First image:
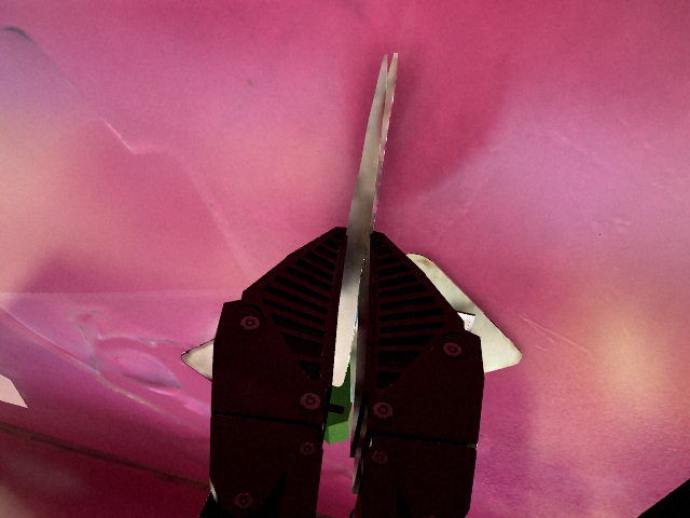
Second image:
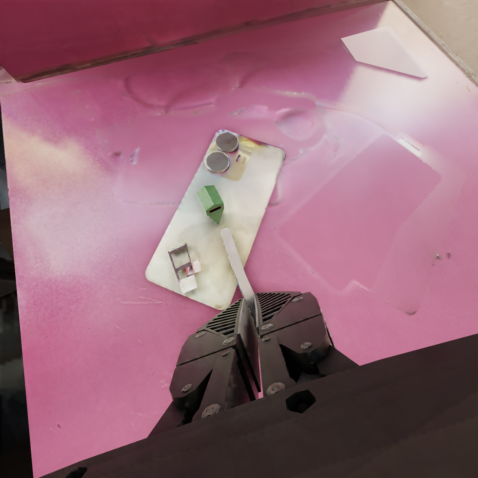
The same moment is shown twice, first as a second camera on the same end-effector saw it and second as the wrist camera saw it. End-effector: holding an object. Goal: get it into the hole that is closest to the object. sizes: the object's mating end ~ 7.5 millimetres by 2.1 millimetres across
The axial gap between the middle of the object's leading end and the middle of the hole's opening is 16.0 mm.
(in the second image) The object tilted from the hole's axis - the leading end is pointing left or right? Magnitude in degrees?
Right, 7 degrees

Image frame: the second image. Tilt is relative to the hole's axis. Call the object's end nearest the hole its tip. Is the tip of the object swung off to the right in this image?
Yes.

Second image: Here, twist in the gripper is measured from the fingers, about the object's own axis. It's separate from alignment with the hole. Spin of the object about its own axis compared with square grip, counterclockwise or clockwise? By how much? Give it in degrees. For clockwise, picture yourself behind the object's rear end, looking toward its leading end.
Clockwise, 14 degrees

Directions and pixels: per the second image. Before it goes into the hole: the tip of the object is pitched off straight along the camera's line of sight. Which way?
Toward the lens

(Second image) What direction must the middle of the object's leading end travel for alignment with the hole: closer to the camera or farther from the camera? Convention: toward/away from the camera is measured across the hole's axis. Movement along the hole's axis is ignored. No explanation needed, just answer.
Closer

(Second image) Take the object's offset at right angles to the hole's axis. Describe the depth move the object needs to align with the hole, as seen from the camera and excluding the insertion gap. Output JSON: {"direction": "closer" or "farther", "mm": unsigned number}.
{"direction": "closer", "mm": 2.4}

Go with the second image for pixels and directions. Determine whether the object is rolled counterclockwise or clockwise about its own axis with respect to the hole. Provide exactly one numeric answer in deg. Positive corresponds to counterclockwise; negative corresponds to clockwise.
-5
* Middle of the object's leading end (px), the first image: (333, 383)
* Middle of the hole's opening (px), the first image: (333, 408)
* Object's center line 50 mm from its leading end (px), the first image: (349, 298)
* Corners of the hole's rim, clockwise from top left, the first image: (323, 402), (344, 406), (342, 414), (321, 409)
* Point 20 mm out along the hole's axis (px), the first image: (331, 383)
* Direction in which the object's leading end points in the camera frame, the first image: [-0.12, 0.73, 0.68]
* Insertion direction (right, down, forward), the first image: [0.02, 0.68, 0.74]
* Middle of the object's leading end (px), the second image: (224, 228)
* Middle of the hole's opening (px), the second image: (215, 209)
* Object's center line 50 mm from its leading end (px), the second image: (247, 293)
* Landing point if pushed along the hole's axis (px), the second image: (215, 211)
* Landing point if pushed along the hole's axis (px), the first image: (335, 403)

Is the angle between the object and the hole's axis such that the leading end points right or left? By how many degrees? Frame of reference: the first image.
Left, 8 degrees

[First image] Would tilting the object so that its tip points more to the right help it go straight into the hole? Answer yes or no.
yes

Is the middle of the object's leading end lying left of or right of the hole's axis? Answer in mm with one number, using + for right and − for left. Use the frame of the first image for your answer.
1.0

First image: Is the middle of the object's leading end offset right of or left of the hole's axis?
Right
